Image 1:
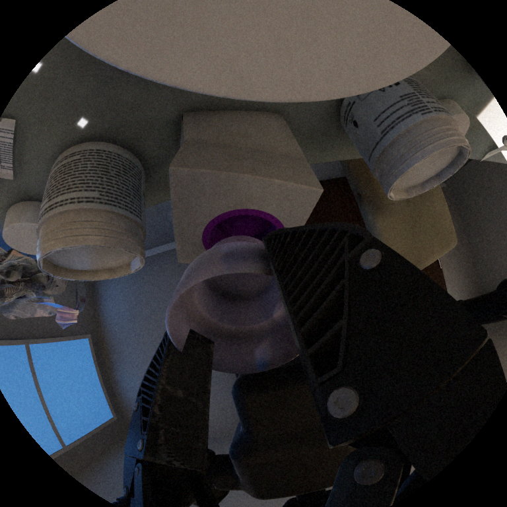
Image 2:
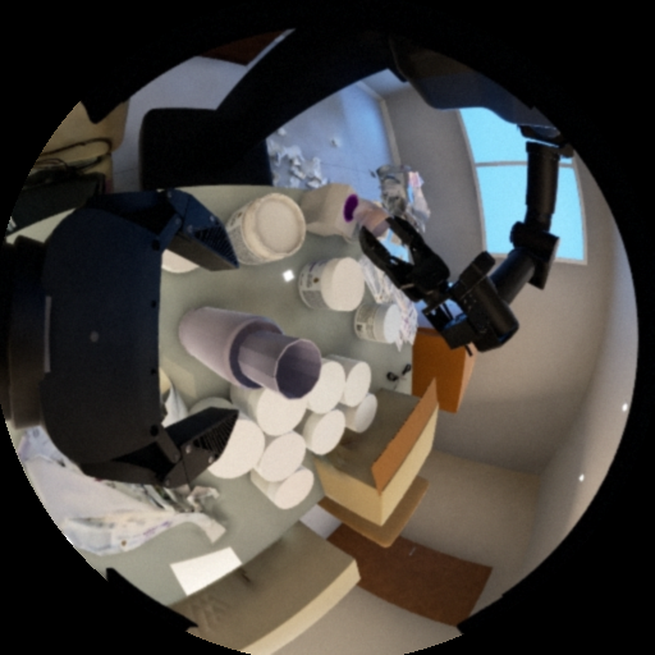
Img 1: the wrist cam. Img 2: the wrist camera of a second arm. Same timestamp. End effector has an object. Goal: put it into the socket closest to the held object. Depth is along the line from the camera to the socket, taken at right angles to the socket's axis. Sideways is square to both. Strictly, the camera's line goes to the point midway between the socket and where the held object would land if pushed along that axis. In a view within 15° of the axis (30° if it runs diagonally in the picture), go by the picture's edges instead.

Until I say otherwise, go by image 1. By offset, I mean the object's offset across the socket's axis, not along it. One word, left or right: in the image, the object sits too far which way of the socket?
left
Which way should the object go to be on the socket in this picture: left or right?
right
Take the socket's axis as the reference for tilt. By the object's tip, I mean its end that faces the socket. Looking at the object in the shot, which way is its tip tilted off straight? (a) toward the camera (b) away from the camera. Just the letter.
b
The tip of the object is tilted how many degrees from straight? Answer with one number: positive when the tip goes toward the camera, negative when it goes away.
-28°
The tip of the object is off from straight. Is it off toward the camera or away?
away
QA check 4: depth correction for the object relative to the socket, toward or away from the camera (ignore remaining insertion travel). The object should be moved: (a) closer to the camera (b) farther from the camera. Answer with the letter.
a
